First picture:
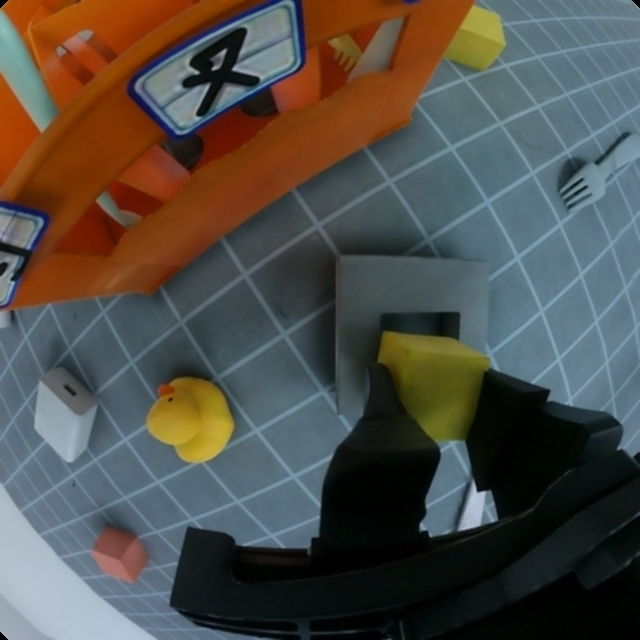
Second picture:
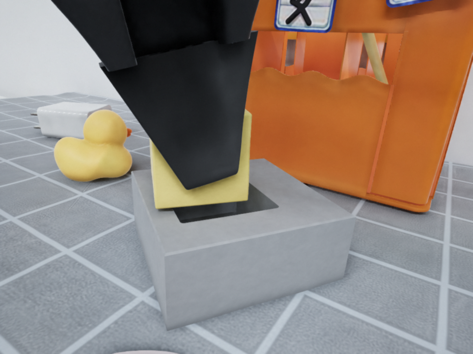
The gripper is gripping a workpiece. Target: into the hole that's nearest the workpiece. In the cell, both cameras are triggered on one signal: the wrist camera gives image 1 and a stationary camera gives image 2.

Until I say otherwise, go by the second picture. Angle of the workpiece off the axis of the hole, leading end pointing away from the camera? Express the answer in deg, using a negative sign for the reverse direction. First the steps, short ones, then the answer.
Leading end at [196, 186]
10 mm back along its center line: [196, 164]
If it were straight, that would be at [196, 164]
The difference has a component of 0.3 px toward the camera
At about 0.82 px/mm, that's 0.3 / 0.82 = 0.4 mm
Its back end leans asin(0.4 / 10) = 2° that way, so its leading end points away from the camera
Final answer: 2
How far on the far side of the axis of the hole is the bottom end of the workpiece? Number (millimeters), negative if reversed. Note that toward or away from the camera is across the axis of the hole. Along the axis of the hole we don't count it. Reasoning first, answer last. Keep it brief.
The second picture: leading end at [196, 186], hole at [215, 194]
The first picture: leading end at [411, 371], hole at [420, 354]
Let g be the gap along the axis, d the offset away from the second picture's camera, and s the offset to the right in the second picture
s ≈ -8.1 mm
In the second picture it looks 3.0 mm out along the axis: 0.91 g + 0.42 d + 0.01 s = 3.0
In the first picture it looks 1.3 mm out along the axis: 0.37 g - 0.89 d - 0.26 s = 1.3
Solving: g = 2.5 mm, d = 1.9 mm
Final answer: 1.9
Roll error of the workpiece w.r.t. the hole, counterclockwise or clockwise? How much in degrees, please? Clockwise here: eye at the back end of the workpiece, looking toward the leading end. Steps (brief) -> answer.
Across its leading end, its midline runs from [153, 189] to [236, 183]
Matched to the hole, that would run from [154, 192] to [234, 181]
So it's rolled about 8° clockwise
Final answer: Clockwise, 8 deg
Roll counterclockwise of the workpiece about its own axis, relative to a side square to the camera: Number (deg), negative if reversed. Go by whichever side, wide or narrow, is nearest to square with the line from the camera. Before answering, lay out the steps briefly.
Across its leading end, its midline runs from [153, 189] to [236, 183]
Square to the camera, that would run from [153, 186] to [237, 186]
So it's rolled about 9° counterclockwise
Final answer: 9
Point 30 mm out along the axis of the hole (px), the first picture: [443, 372]
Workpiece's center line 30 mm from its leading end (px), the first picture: [435, 394]
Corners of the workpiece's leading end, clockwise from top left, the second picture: [151, 173], [226, 168], [248, 201], [155, 210]
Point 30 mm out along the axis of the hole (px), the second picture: [217, 123]
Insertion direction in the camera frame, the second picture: [-0.05, 0.93, 0.37]
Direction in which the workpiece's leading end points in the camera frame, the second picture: [-0.04, 0.91, 0.40]
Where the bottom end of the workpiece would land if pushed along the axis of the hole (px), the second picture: [196, 191]
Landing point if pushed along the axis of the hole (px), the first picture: [409, 369]
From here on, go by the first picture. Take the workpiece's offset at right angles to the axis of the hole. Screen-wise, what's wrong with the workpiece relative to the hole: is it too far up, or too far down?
It's too far down on the screen.
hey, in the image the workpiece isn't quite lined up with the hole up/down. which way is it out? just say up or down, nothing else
down
